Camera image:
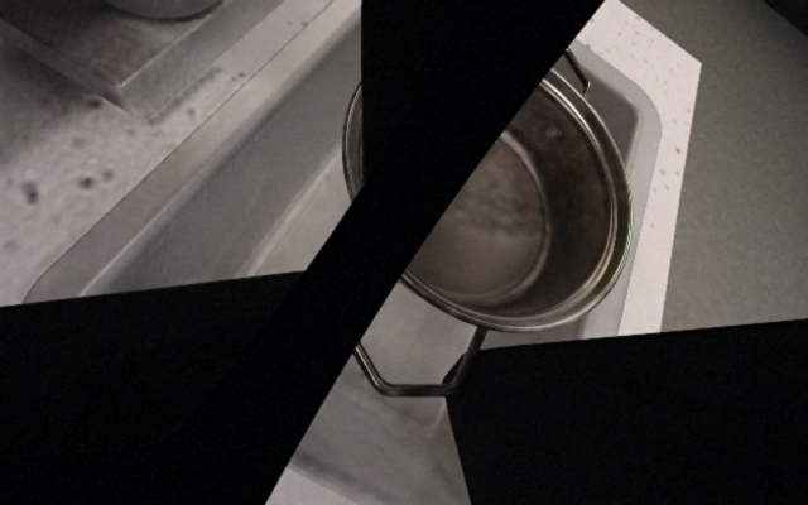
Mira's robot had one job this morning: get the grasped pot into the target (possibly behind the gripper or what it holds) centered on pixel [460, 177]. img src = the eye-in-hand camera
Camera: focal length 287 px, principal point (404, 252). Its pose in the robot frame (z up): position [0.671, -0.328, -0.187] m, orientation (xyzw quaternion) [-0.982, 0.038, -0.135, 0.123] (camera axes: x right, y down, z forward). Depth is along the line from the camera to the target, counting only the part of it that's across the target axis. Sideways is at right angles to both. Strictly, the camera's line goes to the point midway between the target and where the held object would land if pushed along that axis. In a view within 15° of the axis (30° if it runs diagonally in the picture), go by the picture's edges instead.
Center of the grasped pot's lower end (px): (462, 203)
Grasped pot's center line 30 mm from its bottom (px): (506, 165)
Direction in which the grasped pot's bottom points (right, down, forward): [-0.27, 0.24, 0.93]
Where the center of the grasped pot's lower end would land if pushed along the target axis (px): (457, 207)
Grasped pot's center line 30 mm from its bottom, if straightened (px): (505, 163)

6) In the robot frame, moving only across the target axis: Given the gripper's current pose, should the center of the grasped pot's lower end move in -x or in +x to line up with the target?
+x

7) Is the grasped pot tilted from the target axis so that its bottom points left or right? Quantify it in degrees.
Left, 1°

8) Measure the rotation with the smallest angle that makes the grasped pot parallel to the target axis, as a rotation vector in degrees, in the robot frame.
[-1, -1, 0]

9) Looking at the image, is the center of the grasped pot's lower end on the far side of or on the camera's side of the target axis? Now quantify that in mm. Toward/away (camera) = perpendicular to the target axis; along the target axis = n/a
Camera's side, 12 mm

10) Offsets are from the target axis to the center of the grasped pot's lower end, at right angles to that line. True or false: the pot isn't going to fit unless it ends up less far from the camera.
False

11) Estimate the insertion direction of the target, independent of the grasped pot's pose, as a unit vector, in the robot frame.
[0.00, 0.00, -1.00]

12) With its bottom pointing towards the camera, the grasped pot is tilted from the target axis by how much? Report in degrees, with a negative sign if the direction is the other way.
0
